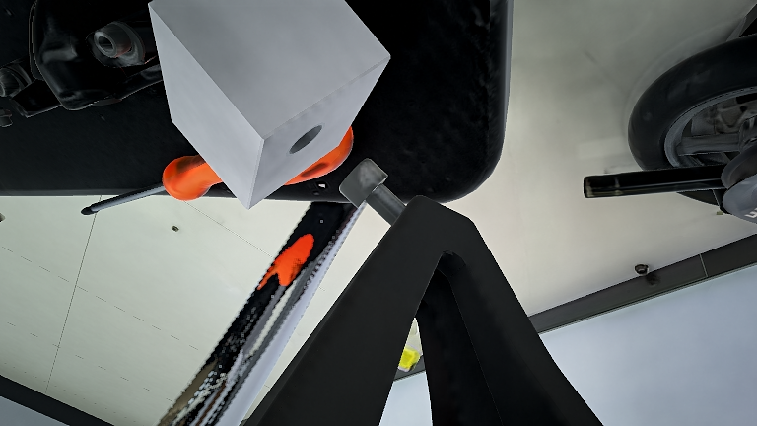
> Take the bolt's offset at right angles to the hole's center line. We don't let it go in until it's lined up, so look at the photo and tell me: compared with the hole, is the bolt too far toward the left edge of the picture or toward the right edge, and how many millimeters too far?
Toward the right edge, 3.2 mm
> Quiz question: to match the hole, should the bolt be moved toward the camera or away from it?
Away from it
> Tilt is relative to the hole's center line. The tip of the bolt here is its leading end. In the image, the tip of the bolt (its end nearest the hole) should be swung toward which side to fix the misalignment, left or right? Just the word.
right
